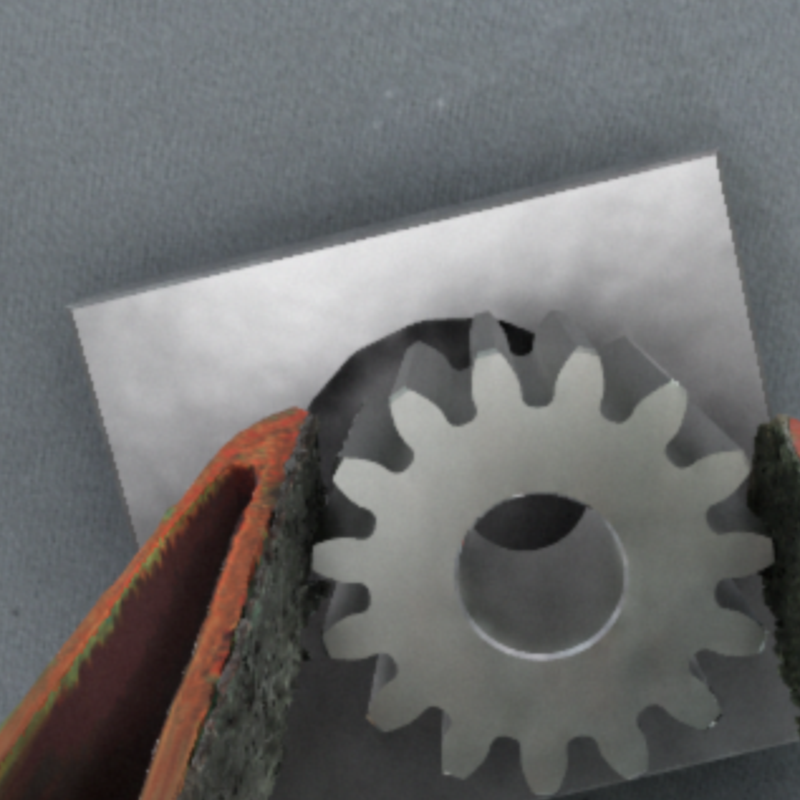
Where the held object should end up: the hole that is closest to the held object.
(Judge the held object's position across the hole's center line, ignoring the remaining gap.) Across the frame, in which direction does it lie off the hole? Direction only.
right
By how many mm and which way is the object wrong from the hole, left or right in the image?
7.4 mm right
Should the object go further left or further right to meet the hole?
left
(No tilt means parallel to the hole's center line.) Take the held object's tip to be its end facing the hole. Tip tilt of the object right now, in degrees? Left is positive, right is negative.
-3°
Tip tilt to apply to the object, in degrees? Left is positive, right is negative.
+3°
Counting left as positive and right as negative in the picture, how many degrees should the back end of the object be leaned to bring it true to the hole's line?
-3°
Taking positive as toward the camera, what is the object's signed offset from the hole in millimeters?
+3.4 mm
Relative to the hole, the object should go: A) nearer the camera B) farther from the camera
B
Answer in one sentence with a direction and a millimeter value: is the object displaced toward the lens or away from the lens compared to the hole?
It is displaced 3.4 mm toward the lens.
